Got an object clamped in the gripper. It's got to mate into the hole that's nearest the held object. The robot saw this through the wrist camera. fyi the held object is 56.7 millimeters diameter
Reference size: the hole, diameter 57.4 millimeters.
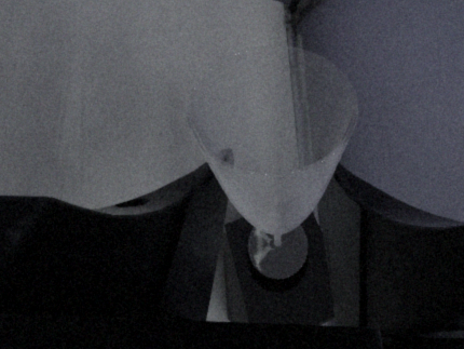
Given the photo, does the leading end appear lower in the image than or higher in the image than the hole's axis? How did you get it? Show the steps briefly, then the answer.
Leading end at (277, 244), hole at (277, 255)
Gap along the axis ≈ 3.4 mm
Pushed straight in, it lands at (277, 245)
Its miss has a component of 10.3 px toward the top of the picture
Scale that way ≈ 1.14 px/mm
Offset = 10.3 / 1.14 = 9.0 mm
=> Higher
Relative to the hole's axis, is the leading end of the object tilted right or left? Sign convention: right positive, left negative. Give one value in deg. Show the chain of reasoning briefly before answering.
Leading end at (277, 244)
50 mm back along its center line: (277, 229)
If it were straight, that would be at (277, 226)
The difference has a component of 0.3 px left
At about 1.25 px/mm, that's 0.3 / 1.25 = 0.2 mm
Its rear end leans asin(0.2 / 50) = 0° that way
=> 0
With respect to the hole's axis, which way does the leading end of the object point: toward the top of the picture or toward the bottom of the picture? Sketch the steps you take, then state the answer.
Leading end at (277, 244)
50 mm back along its center line: (277, 229)
If it were straight, that would be at (277, 226)
The difference has a component of 3.6 px toward the bottom of the picture
At about 1.28 px/mm, that's 3.6 / 1.28 = 2.8 mm
Its rear end leans asin(2.8 / 50) = 3° that way, so its leading end points toward the top of the picture
=> Up
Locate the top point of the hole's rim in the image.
(276, 224)
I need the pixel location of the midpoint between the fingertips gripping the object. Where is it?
(274, 147)
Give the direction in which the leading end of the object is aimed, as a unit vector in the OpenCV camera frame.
[0.03, 0.60, 0.80]
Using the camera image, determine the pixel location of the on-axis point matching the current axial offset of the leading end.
(277, 254)
